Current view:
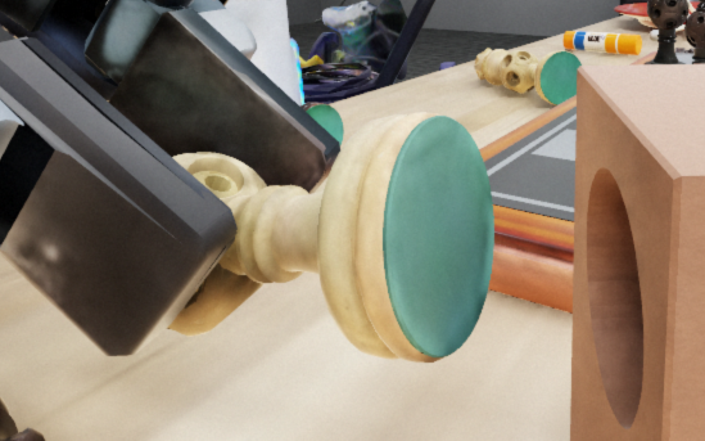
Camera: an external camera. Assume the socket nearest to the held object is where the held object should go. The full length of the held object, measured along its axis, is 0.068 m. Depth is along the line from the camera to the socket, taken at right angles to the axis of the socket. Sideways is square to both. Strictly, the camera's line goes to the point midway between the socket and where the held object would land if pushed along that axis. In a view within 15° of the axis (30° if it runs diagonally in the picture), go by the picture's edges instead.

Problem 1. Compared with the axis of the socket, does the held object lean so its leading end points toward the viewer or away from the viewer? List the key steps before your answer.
If it were straight, the held object would be seen about 91° from end-on
It's seen about 117° from end-on
Its tail end leans 117 - 91 = 26° away from the viewer, so its leading end points toward the viewer
Answer: Toward

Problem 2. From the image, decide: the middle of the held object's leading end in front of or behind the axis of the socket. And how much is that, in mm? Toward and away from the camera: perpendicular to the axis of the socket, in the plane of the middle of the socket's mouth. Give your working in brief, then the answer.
Leading end at x=451, y=230, socket at x=609, y=288
Gap along the axis ≈ 19.7 mm
Pushed straight in, it lands at x=610, y=225
Its miss has a component of 6.6 px toward the viewer
Scale that way ≈ 1.79 px/mm
Offset = 6.6 / 1.79 = 3.7 mm
Answer: 3.7 mm in front

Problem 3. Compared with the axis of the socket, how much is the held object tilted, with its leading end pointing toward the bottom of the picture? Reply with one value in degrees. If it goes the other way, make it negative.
3

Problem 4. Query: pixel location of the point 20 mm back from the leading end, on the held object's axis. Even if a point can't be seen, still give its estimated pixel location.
x=317, y=231

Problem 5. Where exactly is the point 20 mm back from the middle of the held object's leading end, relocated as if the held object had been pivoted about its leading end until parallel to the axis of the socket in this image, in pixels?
x=284, y=236

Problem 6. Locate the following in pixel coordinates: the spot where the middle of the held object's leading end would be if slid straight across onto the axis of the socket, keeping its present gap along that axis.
x=452, y=294
